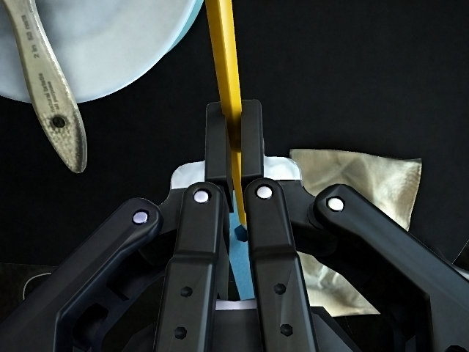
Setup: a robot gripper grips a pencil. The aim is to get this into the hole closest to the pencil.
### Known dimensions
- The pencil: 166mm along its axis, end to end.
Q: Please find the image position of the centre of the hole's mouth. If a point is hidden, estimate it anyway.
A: (243,232)
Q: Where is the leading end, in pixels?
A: (246,230)
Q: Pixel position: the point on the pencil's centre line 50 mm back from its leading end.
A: (240,181)
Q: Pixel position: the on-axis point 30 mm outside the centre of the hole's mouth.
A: (236,206)
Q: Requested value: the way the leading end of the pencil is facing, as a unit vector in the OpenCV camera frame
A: [0.09, 0.59, 0.81]
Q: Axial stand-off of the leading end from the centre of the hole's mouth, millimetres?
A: 2.8 mm
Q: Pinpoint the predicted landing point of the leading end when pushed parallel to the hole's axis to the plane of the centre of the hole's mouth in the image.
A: (247,232)
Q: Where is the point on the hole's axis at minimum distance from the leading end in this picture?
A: (243,230)
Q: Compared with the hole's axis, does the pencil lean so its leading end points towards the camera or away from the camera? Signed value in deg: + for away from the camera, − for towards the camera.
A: 1
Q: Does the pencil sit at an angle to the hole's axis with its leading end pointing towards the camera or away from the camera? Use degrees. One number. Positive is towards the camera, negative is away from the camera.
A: -1
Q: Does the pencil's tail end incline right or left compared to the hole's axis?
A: right
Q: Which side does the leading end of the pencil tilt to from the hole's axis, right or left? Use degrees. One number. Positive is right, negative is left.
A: -4
